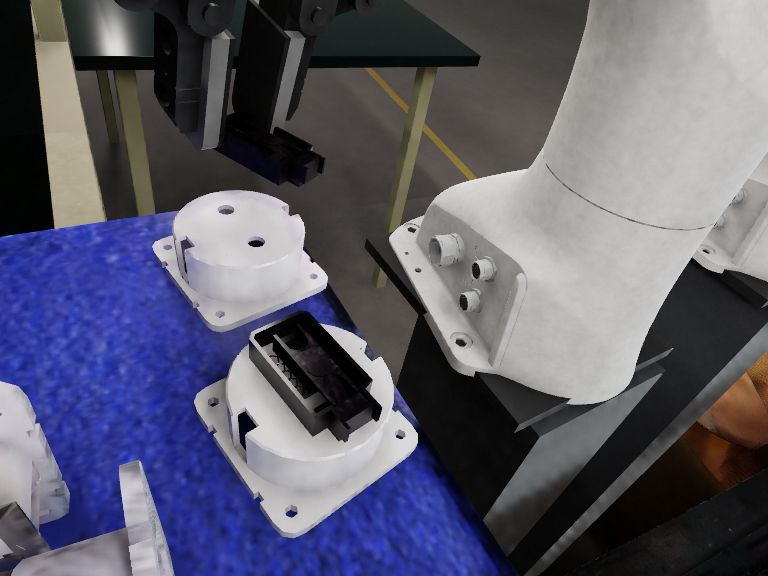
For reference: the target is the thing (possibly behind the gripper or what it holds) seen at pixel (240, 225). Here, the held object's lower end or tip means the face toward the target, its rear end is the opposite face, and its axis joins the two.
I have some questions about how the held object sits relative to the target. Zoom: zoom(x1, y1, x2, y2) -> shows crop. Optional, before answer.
zoom(100, 40, 370, 310)
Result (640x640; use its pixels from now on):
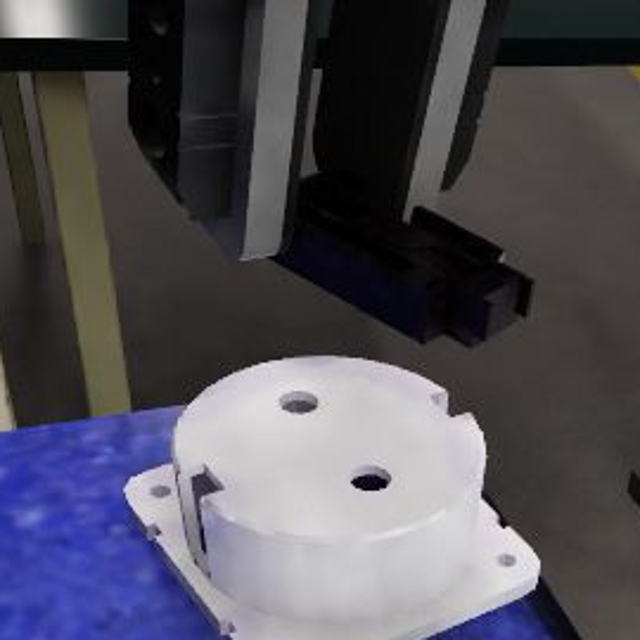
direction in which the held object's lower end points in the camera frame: [-0.25, 0.72, 0.65]
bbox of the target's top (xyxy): [171, 355, 487, 539]
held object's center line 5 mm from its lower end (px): (394, 248)
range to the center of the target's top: 17.9 cm
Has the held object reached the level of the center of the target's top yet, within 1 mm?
no
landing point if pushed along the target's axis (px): (388, 392)
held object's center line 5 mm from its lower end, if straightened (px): (391, 248)
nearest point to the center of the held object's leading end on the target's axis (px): (332, 325)
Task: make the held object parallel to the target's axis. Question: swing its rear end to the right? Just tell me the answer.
no
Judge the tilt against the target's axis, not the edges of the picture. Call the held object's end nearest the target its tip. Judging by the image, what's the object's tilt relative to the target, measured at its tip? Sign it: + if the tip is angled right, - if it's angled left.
-4°
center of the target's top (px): (333, 439)
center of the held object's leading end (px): (391, 281)
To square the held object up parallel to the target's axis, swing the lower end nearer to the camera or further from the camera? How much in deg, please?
0°
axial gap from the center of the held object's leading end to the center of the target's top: 18 mm
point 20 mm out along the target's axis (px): (331, 311)
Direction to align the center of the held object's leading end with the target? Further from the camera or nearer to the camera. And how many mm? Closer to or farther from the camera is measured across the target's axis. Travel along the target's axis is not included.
nearer, 12 mm
